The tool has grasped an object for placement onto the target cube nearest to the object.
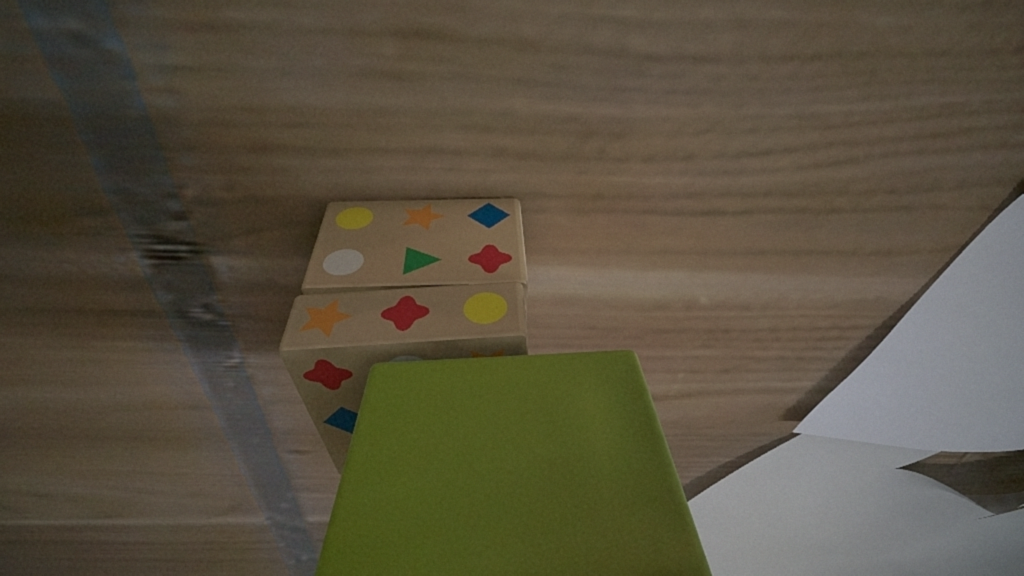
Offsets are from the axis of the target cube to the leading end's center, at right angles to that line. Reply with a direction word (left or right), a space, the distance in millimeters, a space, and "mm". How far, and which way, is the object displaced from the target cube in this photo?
right 21.7 mm

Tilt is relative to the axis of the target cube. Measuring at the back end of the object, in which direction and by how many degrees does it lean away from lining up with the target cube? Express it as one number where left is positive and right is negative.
+2°

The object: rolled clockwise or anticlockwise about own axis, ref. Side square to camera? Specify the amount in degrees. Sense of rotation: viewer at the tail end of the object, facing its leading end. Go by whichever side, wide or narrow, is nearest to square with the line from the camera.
1° anticlockwise

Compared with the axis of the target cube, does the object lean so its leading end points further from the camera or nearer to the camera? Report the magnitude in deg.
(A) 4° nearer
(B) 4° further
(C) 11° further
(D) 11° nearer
C

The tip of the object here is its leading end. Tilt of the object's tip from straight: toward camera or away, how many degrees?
Away, 11°
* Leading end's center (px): (509, 446)
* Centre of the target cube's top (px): (420, 415)
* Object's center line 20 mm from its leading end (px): (511, 518)
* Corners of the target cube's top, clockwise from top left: (274, 351), (528, 335), (532, 465), (337, 478)
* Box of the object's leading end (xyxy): [370, 346, 636, 526]
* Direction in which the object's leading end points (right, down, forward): [-0.03, -0.53, 0.85]
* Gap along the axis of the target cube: 0.0093 m
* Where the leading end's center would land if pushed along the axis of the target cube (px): (507, 413)
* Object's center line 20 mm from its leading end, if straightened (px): (513, 528)
